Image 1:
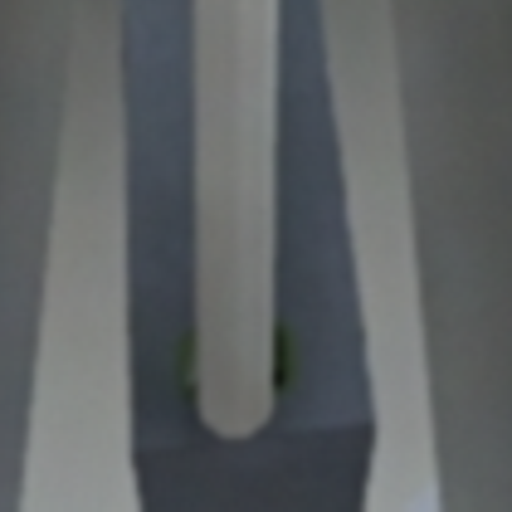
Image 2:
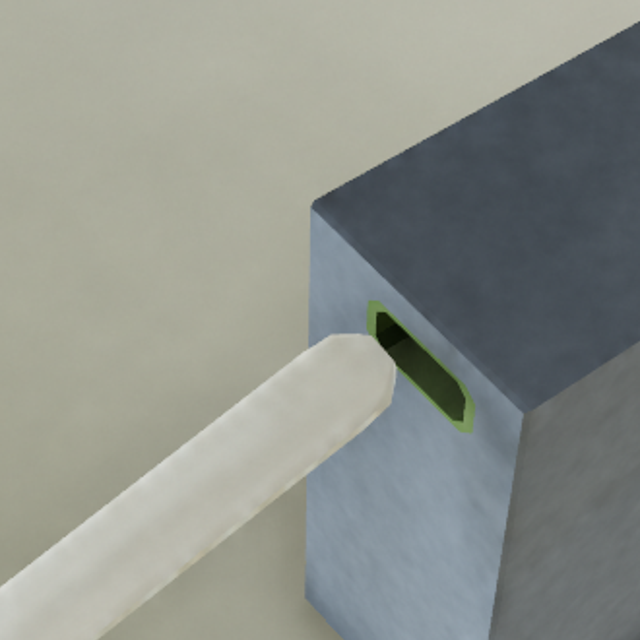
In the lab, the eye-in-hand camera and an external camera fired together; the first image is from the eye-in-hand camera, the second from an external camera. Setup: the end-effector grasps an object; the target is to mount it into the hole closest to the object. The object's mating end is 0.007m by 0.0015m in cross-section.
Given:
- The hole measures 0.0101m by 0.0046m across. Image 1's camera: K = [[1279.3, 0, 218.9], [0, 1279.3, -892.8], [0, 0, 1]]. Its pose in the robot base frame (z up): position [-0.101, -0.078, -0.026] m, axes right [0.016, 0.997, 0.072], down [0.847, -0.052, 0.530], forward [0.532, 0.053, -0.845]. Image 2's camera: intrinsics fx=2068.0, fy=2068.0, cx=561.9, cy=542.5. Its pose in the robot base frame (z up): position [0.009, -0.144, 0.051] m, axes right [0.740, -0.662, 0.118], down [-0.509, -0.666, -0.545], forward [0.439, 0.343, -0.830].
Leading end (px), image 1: [234, 428]
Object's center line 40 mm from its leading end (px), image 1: [235, 107]
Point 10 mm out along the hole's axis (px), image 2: [311, 433]
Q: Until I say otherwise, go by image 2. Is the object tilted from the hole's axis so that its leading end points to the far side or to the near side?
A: Near side
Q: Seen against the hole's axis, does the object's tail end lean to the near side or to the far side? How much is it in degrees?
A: Far side, 16°
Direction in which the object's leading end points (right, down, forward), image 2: [0.76, -0.62, 0.16]
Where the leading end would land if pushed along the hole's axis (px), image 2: [430, 323]
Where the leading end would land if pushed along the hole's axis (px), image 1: [235, 441]
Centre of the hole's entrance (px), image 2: [419, 366]
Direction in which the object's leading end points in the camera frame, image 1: [0.00, 0.97, 0.26]
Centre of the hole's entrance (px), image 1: [237, 360]
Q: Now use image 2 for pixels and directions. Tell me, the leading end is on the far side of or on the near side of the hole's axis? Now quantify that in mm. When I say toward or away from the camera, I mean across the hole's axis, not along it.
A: Near side, 5.3 mm
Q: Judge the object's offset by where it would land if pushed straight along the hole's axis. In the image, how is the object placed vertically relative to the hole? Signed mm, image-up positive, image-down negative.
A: +2.2 mm
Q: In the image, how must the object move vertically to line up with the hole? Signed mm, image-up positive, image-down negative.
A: -2.2 mm
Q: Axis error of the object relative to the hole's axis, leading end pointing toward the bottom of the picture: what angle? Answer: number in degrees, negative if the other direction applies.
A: -7
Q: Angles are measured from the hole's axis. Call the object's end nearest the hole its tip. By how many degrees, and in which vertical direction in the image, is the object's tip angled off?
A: 7° up
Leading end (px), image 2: [383, 351]
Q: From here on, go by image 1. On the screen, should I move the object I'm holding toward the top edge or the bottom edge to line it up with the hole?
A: top
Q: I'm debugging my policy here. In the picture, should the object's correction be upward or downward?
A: Upward
